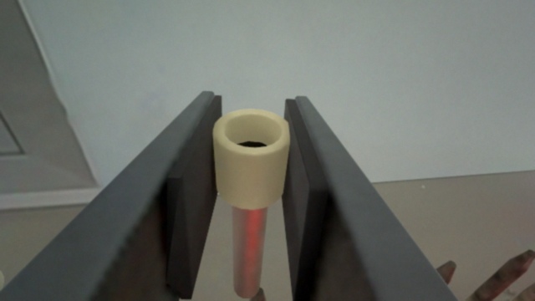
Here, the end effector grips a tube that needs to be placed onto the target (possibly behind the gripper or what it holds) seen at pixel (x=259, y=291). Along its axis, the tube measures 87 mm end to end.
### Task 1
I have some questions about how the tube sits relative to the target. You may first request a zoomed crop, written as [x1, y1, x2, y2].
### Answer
[200, 201, 300, 301]
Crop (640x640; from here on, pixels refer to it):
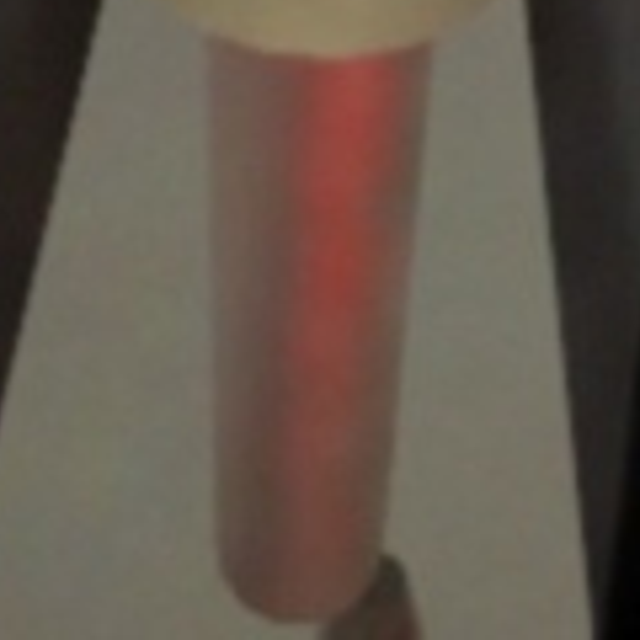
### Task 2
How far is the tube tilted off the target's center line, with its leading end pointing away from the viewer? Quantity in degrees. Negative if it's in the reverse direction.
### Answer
1
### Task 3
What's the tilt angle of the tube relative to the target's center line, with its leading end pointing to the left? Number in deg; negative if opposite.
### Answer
0
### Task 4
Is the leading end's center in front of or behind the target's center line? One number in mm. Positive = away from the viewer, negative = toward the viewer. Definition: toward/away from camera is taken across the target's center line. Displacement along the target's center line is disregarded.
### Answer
1.6
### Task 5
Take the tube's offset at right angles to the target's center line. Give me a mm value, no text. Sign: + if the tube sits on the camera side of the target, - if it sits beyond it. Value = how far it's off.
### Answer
-1.6
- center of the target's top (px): [378, 579]
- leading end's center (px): [300, 538]
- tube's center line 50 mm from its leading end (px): [318, 93]
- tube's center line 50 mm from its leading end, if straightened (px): [322, 84]
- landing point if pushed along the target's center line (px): [299, 551]
